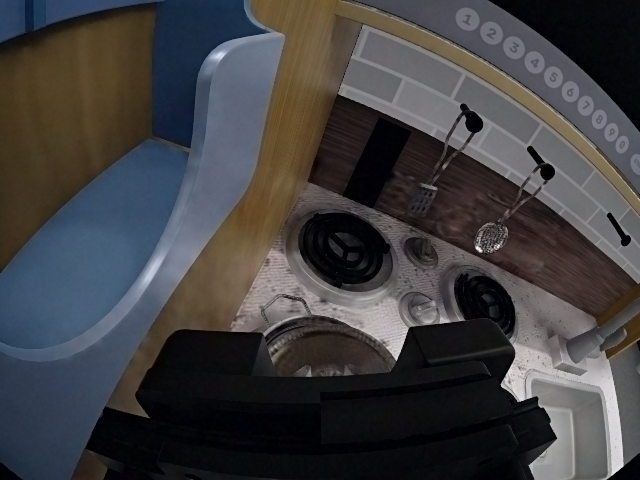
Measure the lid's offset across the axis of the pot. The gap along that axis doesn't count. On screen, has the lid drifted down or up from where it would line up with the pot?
Down
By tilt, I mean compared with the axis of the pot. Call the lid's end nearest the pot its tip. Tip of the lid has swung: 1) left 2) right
2
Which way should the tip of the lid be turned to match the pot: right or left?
Left
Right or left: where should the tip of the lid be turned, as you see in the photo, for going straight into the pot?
left
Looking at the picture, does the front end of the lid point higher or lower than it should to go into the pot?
lower
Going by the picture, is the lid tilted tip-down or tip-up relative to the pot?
tip-down
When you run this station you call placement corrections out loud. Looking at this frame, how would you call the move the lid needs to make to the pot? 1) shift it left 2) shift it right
2
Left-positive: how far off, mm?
2 mm
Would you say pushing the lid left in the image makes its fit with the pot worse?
Yes
